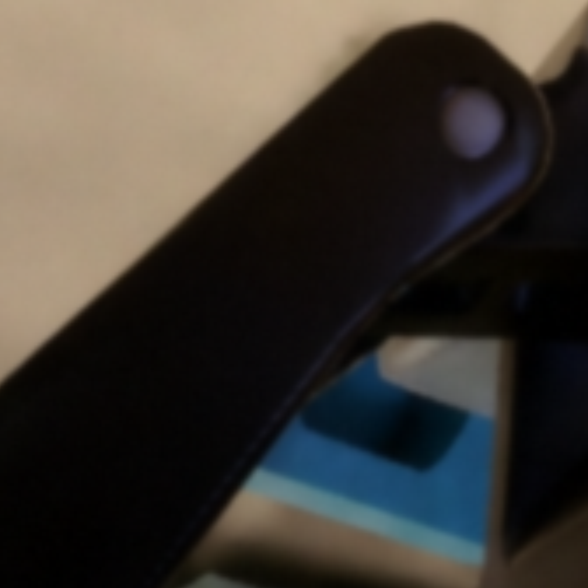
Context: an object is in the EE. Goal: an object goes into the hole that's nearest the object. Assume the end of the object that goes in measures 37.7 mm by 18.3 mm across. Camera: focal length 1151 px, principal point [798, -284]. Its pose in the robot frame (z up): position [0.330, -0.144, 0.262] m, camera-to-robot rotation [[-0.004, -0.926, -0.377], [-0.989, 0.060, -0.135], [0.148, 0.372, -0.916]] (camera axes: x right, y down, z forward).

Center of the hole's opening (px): [388, 393]
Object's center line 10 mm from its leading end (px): [461, 356]
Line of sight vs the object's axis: 24°
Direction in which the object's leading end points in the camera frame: [-0.56, 0.60, 0.57]
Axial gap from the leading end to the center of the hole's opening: 45 mm
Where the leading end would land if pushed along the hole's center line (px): [334, 379]
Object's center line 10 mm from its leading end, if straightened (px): [468, 369]
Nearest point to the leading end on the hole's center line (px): [498, 386]
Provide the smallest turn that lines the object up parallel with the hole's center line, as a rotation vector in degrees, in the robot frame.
[-1, -10, -11]
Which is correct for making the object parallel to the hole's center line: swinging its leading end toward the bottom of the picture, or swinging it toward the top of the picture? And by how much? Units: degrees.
Up, 12°
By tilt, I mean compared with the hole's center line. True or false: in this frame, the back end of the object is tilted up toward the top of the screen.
True
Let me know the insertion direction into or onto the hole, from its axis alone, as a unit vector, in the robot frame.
[-0.58, 0.63, -0.52]
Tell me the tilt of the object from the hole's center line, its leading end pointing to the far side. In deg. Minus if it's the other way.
+8
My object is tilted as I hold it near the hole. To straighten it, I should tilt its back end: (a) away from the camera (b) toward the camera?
a
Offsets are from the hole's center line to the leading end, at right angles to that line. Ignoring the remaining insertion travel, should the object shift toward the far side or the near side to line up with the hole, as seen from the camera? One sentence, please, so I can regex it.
It should shift toward the far side.
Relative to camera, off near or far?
Near
